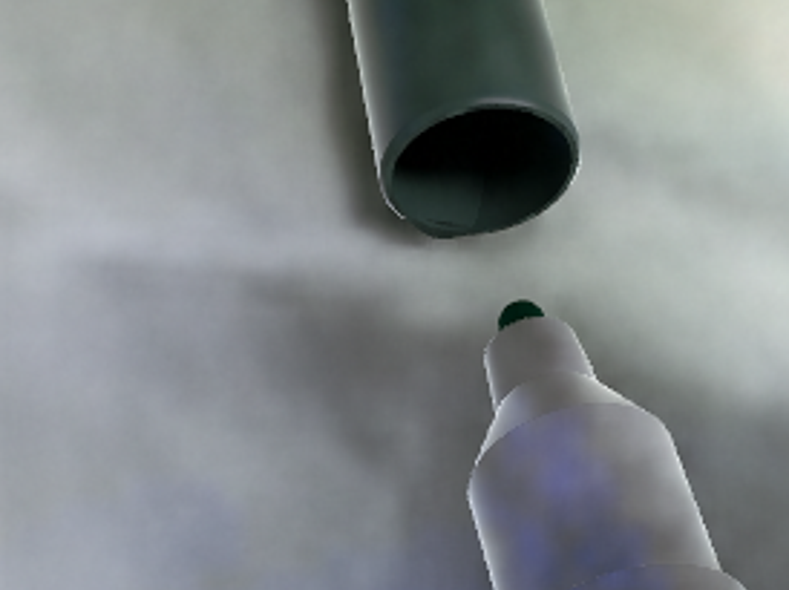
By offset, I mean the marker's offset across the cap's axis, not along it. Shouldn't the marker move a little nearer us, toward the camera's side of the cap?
No

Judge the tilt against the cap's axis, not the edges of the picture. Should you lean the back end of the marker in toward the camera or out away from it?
away

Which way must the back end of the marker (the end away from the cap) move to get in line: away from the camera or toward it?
Away from the camera

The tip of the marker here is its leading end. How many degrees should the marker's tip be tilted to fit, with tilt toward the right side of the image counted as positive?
4°

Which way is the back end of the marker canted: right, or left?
It's canted right.
